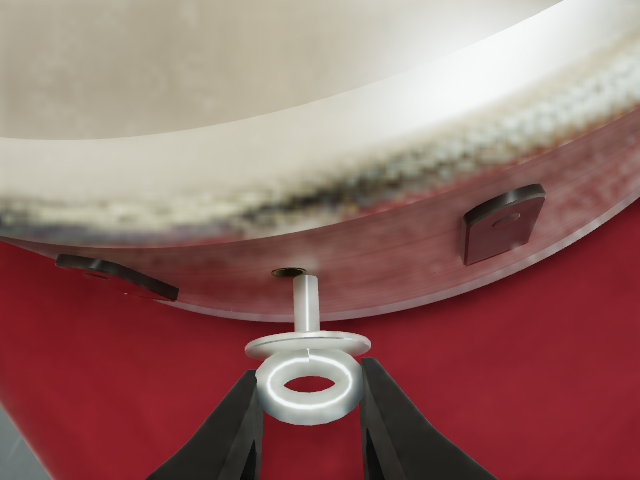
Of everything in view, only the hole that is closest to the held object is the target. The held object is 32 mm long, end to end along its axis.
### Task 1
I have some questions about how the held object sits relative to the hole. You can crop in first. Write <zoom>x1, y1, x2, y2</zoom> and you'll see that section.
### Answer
<zoom>200, 200, 410, 410</zoom>
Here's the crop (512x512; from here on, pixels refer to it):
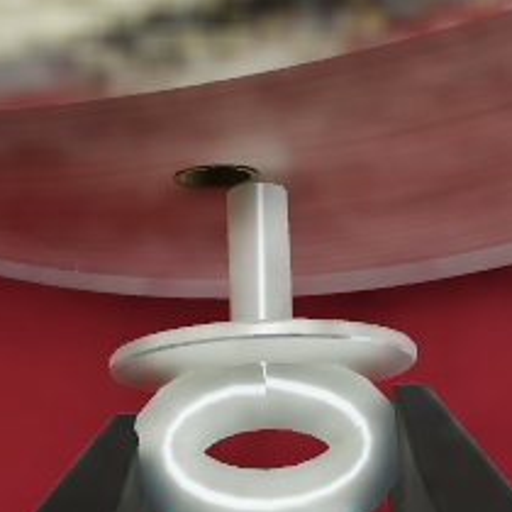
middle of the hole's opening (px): (216,179)
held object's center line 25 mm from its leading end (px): (267,468)
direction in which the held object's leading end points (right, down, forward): [-0.05, -0.92, 0.40]

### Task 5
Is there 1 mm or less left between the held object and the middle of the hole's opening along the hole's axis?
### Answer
yes
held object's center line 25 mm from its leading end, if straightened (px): (270,469)
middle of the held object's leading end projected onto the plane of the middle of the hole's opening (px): (256,182)

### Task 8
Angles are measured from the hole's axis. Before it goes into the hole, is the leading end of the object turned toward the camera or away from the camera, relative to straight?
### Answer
away

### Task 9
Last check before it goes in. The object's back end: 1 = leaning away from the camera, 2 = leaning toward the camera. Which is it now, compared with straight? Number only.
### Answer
2

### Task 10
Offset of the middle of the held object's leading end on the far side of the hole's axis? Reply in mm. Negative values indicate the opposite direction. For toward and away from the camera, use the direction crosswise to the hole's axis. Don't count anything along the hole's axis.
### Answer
+2.0
